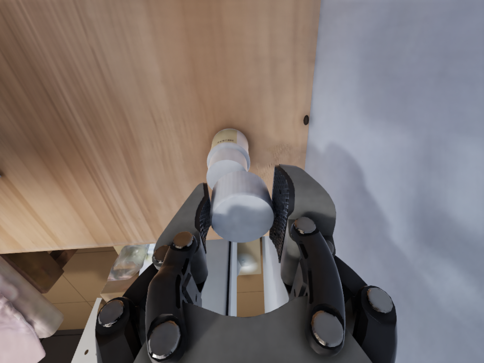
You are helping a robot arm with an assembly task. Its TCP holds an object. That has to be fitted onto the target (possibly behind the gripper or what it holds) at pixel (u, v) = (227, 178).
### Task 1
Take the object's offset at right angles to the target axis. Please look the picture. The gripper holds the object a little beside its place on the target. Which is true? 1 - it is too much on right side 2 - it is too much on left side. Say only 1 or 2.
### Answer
1
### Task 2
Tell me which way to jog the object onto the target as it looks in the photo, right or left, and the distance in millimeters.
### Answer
Left, 9.5 millimeters
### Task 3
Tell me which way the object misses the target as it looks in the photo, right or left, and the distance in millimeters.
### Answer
Right, 9.5 millimeters
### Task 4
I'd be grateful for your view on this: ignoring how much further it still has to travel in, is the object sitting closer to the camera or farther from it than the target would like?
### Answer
closer
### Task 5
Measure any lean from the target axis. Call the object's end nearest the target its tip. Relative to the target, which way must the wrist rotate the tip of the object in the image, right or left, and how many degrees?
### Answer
Right, 3.5 degrees
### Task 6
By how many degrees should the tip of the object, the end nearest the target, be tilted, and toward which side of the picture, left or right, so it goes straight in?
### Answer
3.5° to the right
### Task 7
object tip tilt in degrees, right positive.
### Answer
-3.5
